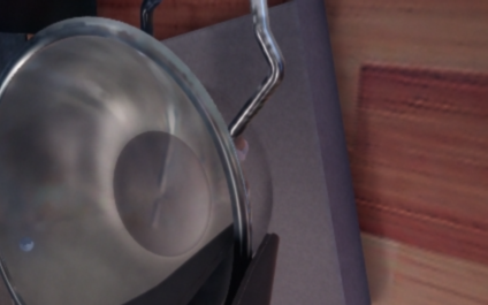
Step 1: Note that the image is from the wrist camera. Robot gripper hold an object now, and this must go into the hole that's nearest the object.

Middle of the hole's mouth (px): (188, 180)
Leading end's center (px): (160, 193)
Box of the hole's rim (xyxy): [121, 80, 272, 273]
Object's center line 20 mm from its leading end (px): (112, 206)
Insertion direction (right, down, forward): [0.65, -0.24, 0.72]
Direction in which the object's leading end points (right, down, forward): [0.60, -0.17, 0.78]
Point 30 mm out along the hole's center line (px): (134, 199)

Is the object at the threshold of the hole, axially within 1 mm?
No
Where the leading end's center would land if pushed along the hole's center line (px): (250, 159)

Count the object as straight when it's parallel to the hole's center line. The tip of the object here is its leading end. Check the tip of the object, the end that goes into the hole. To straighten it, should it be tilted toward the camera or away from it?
Toward the camera

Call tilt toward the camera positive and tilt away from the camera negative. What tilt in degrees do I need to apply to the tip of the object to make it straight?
+5°

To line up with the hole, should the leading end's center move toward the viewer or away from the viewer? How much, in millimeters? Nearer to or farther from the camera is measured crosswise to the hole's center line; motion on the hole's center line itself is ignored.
32.7 mm away

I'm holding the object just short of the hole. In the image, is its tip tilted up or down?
Down

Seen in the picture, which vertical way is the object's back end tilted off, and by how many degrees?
Up, 3°

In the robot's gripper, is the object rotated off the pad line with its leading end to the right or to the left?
Right
